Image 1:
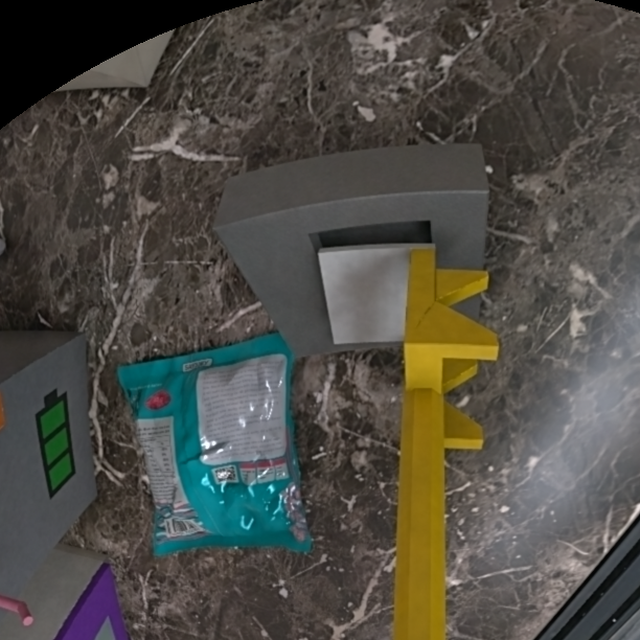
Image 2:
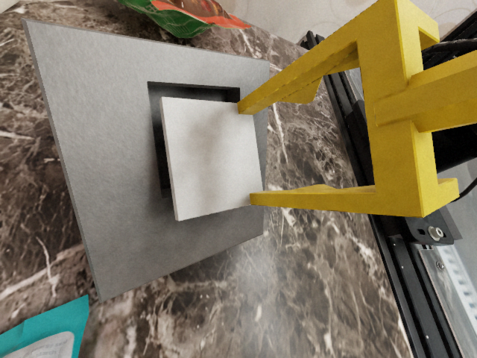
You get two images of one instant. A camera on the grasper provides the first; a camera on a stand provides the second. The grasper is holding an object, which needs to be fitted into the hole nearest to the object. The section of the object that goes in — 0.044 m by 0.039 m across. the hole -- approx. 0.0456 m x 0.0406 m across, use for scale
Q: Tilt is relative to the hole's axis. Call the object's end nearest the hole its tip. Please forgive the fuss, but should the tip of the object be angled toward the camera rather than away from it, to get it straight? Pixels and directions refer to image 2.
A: Yes

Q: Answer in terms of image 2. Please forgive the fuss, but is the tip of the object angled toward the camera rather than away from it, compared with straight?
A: No

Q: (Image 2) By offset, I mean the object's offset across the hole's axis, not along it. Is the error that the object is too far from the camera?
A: Yes

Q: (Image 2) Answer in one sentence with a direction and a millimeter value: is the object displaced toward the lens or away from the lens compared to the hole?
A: It is displaced 2.5 mm away from the lens.

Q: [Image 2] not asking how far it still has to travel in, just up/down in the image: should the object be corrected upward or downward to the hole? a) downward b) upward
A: b

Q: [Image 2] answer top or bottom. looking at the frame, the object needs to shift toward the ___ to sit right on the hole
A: top

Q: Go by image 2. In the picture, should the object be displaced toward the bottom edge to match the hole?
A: No

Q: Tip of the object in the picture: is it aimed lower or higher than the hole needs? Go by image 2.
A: lower

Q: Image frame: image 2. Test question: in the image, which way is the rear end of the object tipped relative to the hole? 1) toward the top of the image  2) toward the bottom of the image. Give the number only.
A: 1

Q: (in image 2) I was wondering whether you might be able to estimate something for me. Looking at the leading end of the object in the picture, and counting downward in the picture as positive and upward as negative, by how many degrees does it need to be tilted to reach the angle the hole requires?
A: -17°

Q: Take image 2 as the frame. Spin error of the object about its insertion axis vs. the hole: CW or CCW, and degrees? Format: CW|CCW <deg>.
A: CW 3

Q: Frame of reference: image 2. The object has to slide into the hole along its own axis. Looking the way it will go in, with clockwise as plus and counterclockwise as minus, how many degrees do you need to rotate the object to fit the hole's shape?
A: -3°

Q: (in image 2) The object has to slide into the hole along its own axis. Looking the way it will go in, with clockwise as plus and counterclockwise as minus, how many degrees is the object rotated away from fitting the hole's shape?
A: +3°
